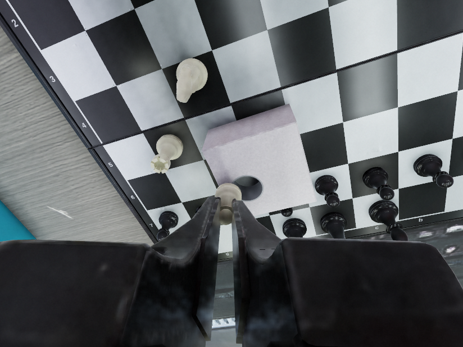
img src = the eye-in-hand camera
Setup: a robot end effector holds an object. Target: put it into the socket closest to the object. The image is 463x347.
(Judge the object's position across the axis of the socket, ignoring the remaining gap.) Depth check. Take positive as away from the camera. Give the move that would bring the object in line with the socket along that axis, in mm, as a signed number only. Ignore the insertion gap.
-1.7
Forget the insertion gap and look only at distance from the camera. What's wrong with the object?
Too far from the camera.
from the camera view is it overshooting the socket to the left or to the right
to the left
